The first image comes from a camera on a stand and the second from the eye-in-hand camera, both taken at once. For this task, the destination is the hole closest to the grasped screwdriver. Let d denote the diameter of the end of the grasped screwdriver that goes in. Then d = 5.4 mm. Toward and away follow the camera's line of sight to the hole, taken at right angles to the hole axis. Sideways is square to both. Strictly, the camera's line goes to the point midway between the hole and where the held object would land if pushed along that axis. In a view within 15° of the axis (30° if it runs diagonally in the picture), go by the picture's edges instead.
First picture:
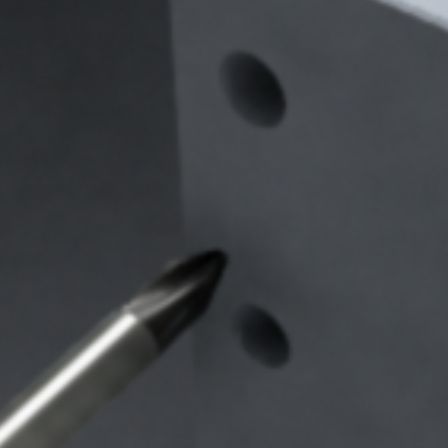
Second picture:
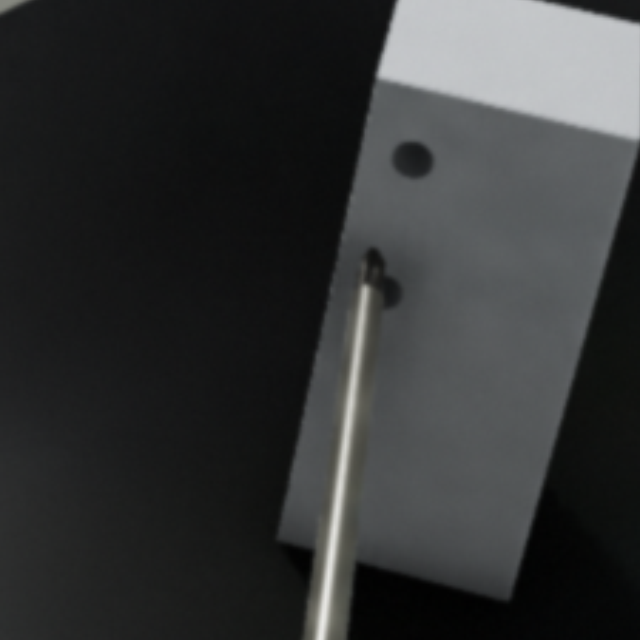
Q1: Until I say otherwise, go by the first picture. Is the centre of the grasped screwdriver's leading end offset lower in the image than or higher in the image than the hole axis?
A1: Higher

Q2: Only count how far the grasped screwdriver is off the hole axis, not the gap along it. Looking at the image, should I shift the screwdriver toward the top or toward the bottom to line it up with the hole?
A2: Shift it toward the bottom of the image.

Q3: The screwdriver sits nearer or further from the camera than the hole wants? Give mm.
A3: Nearer, 5.0 mm.

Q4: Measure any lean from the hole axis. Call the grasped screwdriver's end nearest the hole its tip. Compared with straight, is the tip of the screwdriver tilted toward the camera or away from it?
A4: The tip is tilted 3° away from the camera.

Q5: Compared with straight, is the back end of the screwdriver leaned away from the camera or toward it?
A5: Toward the camera

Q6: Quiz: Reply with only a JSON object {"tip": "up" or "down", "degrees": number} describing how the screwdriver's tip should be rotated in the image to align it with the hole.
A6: {"tip": "down", "degrees": 3}
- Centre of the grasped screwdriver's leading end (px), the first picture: (223, 255)
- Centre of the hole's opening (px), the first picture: (259, 335)
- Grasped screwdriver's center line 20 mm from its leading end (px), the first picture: (78, 386)
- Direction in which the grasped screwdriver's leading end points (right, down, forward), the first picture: [0.54, -0.58, 0.61]
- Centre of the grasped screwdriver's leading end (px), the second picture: (373, 250)
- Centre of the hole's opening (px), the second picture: (382, 291)
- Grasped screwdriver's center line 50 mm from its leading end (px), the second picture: (345, 464)
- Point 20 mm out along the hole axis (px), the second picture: (364, 369)
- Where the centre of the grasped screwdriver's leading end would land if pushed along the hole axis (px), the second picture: (374, 246)
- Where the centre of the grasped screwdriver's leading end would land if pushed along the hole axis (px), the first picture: (231, 249)
